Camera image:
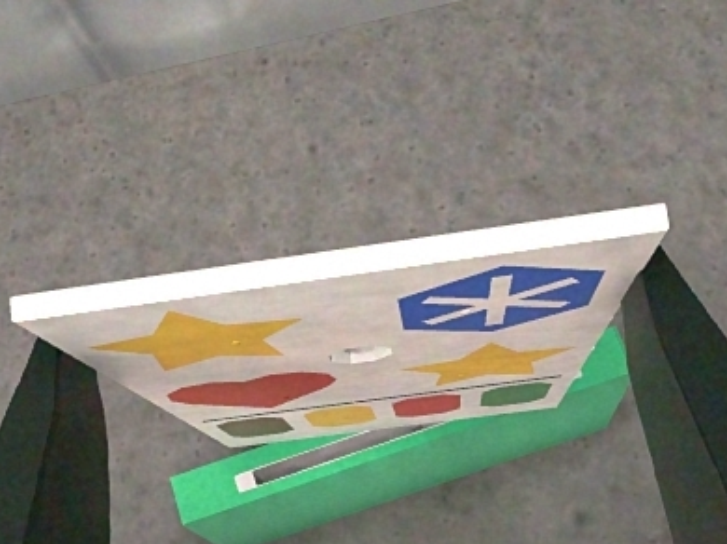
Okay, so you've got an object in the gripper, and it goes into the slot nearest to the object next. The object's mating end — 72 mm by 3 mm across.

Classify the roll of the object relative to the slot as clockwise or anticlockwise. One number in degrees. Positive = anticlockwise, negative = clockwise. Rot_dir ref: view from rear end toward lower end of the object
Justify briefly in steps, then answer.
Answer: Across its lower end, its midline runs from [229, 441] to [555, 400]
Matched to the slot, that would run from [236, 474] to [546, 366]
So it's rolled about 12° clockwise
Answer: -12

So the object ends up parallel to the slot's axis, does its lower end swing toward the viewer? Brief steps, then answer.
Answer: If it were straight, the object would be seen about 17° from end-on
It's seen about 10° from end-on
Its rear end leans 17 - 10 = 7° toward the viewer, so its lower end points away from the viewer
Answer: Yes

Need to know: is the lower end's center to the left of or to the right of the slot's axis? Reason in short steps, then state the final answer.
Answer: Lower end at [389, 421], slot at [406, 426]
Gap along the axis ≈ 7.0 mm
Pushed straight in, it lands at [392, 429]
Its miss has a component of 14.9 px to the left
Scale that way ≈ 4.46 px/mm
Offset = 14.9 / 4.46 = 3.3 mm
Answer: Left
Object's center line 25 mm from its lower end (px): [381, 399]
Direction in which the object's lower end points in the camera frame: [0.11, 0.14, 0.98]
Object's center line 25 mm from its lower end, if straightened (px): [379, 385]
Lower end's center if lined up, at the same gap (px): [404, 417]
